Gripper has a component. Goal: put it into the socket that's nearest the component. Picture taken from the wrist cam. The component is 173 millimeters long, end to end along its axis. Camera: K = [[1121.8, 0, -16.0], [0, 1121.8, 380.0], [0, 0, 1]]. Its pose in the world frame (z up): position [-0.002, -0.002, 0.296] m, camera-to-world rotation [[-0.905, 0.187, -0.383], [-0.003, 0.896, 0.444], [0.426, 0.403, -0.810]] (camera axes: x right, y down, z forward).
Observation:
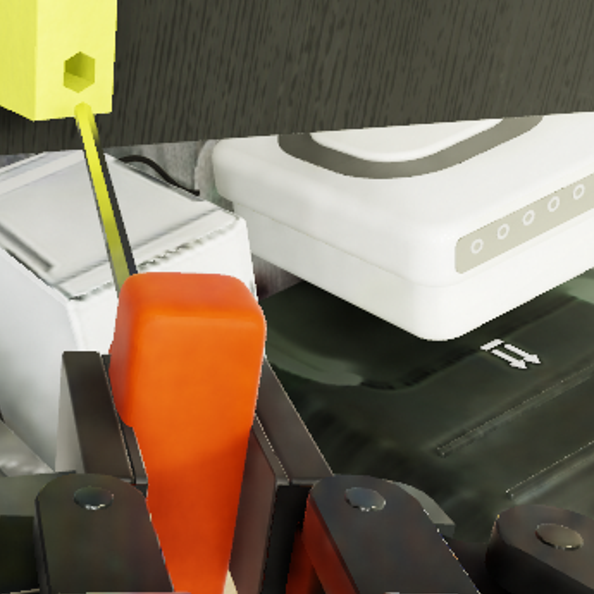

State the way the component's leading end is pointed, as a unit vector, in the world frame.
[-0.43, -0.10, -0.90]
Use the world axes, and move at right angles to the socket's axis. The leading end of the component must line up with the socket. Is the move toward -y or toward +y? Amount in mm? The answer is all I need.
8.1 mm -y
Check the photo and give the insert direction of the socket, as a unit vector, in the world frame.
[0.00, 0.00, -1.00]
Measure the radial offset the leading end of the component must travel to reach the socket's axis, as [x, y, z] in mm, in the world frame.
[-2.1, -8.1, 0.0]
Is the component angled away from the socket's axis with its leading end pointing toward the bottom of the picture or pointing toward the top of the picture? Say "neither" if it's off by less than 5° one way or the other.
Up
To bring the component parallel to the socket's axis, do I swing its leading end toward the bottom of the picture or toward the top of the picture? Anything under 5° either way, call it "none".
Down
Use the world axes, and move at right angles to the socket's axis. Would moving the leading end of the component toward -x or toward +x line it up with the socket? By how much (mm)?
2.1 mm -x
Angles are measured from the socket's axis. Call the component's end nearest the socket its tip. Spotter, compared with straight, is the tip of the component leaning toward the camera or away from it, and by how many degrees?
Away from the camera, 22°
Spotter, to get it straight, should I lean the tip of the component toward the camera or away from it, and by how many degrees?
Toward the camera, 22°
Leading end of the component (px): (82, 109)
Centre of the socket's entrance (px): (79, 72)
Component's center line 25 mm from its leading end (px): (89, 143)
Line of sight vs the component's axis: 19°
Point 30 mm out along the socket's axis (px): (141, 95)
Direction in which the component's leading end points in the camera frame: [0.00, -0.53, 0.85]
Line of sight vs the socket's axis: 32°
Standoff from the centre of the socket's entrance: 5.9 mm
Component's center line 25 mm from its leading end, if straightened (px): (134, 131)
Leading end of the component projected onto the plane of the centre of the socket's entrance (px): (71, 104)
